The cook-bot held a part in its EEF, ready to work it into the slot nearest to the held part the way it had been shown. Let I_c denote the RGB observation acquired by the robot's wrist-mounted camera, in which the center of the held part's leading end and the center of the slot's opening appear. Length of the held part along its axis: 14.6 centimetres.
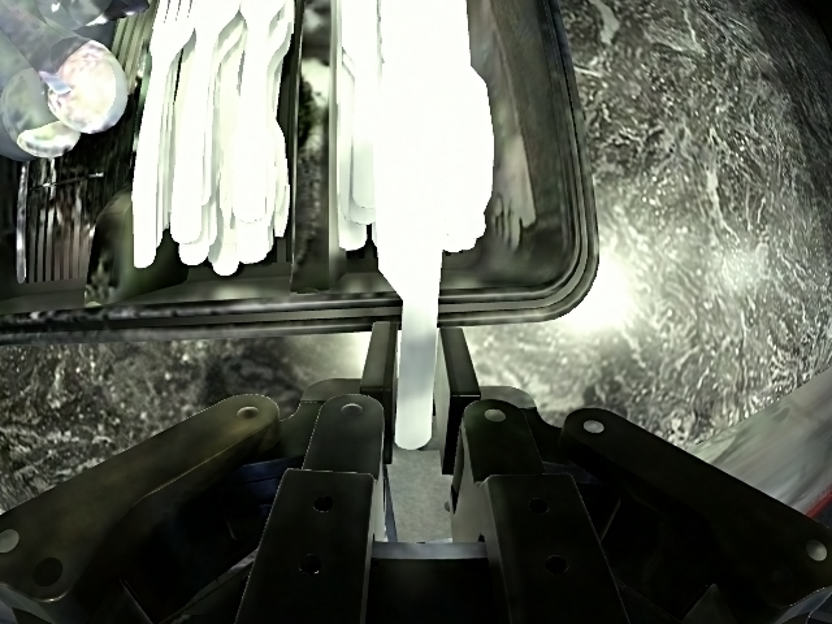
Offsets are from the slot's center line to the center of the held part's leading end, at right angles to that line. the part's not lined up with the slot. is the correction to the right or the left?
to the right
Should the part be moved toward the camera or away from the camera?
away from the camera
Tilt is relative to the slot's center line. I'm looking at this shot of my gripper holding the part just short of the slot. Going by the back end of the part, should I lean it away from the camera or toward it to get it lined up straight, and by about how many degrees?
Away from the camera, 5°
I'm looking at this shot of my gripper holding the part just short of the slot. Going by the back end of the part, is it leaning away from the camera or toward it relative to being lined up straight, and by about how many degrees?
Toward the camera, 5°
